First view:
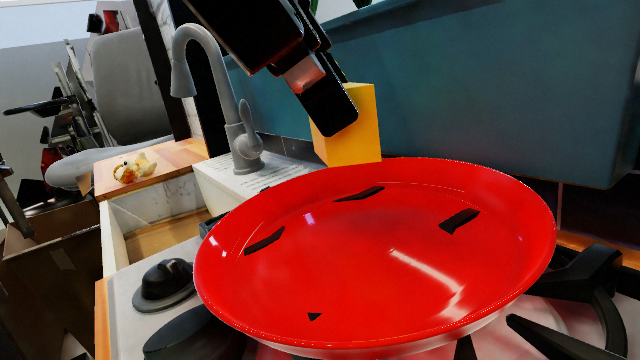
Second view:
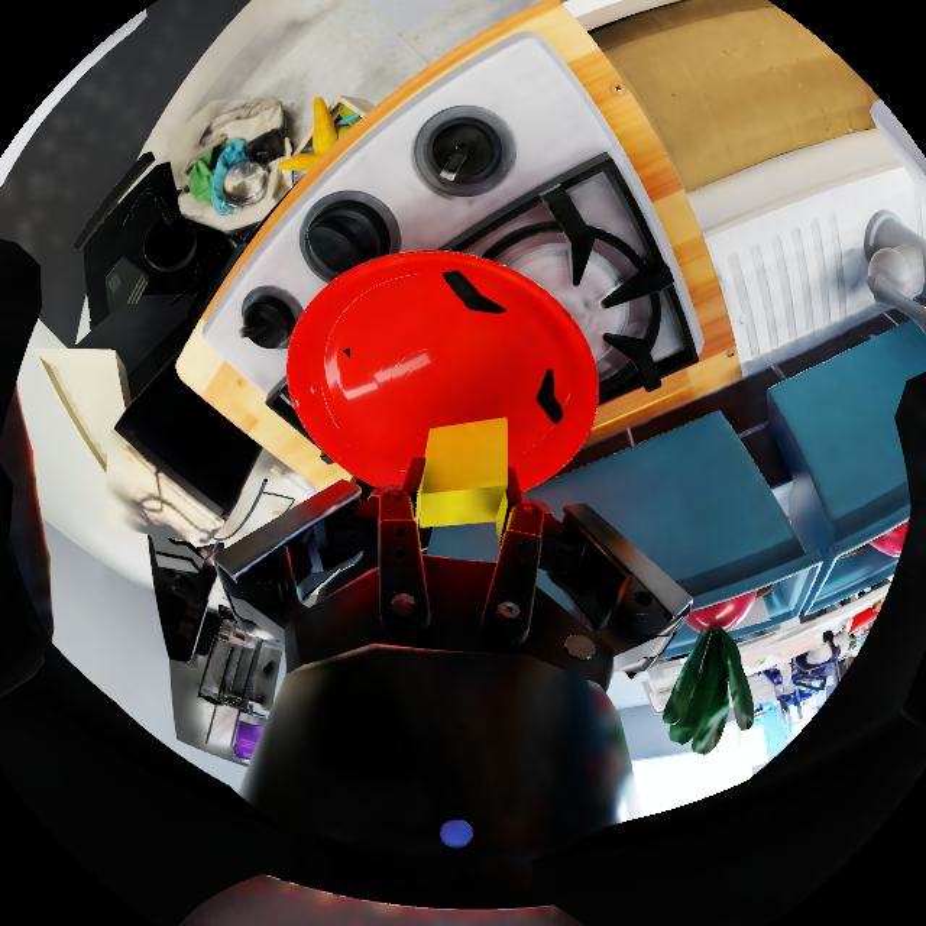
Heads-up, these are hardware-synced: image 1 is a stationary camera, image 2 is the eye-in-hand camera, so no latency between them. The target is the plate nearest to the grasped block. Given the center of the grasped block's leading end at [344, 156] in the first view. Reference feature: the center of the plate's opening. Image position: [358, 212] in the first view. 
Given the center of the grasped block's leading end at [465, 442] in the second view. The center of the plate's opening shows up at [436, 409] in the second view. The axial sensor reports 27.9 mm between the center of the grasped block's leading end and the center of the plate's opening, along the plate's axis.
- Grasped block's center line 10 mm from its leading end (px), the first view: [342, 140]
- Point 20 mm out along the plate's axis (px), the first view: [352, 179]
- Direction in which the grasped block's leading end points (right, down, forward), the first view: [0.16, 0.93, 0.33]
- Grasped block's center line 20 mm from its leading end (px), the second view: [462, 473]
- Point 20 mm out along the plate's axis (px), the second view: [431, 433]
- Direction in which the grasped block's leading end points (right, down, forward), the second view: [0.07, -0.76, 0.64]
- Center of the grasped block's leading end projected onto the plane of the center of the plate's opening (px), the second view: [469, 407]
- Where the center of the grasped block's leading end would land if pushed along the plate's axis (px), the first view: [352, 199]
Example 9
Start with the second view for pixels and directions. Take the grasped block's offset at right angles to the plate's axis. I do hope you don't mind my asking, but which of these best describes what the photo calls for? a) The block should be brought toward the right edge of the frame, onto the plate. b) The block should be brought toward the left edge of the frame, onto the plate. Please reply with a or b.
b
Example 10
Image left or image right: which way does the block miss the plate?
Image right
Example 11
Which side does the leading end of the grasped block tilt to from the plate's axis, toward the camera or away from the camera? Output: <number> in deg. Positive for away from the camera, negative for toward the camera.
-2
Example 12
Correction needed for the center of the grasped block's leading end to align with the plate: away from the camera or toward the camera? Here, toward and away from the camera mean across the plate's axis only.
Away
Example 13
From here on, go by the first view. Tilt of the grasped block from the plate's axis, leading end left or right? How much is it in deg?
2 deg left
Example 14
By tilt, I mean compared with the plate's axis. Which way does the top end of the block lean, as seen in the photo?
Right
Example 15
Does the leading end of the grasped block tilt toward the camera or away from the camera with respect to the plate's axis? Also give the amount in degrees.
1 deg toward
